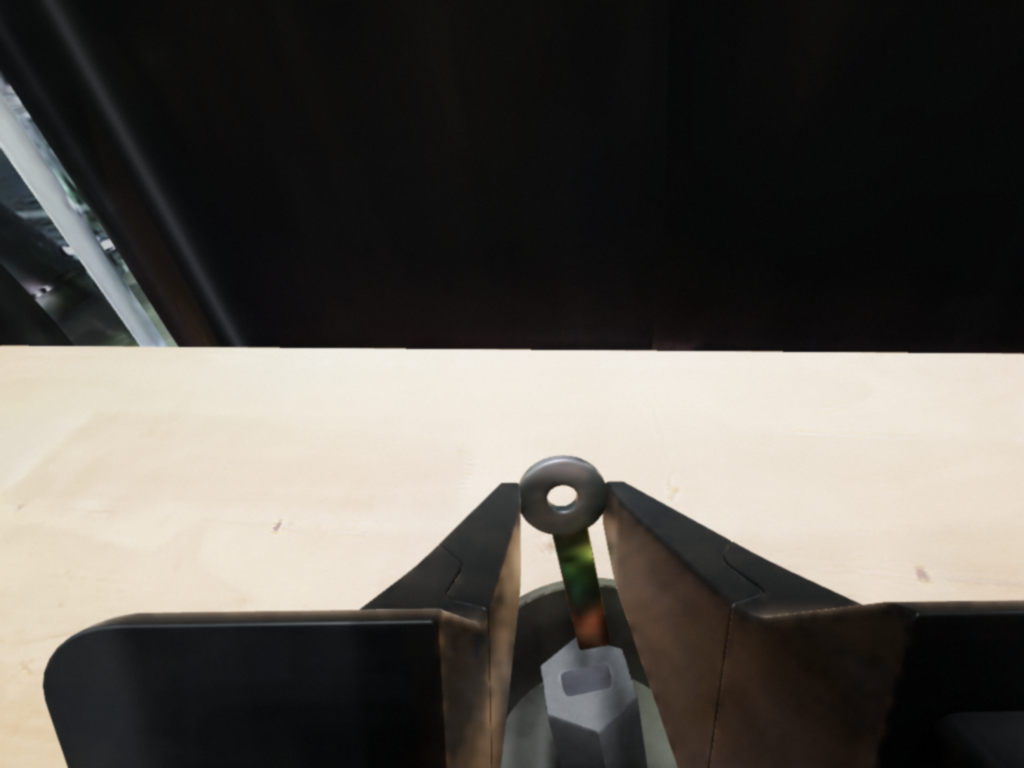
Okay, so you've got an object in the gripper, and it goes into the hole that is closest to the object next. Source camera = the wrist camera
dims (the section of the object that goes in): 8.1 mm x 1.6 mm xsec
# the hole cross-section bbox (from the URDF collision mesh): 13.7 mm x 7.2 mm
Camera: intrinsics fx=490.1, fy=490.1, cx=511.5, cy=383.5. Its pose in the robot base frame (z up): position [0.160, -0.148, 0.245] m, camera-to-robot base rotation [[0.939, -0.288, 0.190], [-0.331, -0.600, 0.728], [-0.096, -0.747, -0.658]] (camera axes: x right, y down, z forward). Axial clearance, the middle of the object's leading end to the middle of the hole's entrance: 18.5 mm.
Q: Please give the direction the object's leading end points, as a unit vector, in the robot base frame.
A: [0.01, -0.35, -0.94]
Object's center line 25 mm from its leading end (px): (578, 570)
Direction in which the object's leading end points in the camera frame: [0.22, 0.91, 0.36]
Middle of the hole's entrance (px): (586, 679)

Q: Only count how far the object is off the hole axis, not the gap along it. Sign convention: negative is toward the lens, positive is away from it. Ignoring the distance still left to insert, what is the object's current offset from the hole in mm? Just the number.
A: -4.6

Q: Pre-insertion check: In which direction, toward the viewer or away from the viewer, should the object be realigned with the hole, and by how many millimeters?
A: Away from the viewer, 4.6 mm
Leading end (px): (594, 646)

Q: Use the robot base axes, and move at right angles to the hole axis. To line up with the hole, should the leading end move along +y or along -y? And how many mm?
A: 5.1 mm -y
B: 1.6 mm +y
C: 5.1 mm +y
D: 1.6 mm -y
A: C
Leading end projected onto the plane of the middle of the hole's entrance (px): (603, 693)

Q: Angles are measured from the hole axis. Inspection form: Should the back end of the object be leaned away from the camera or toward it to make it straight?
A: The back end should be leaned 2° toward the camera.

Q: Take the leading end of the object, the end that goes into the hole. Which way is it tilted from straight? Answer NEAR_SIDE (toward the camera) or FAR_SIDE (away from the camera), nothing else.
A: NEAR_SIDE

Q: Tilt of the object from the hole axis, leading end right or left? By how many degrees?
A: 1° right

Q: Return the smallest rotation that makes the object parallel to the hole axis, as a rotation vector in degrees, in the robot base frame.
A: [3, 1, 0]
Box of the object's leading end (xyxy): [579, 641, 610, 651]

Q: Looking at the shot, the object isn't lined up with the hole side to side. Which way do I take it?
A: Left
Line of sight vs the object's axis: 40°
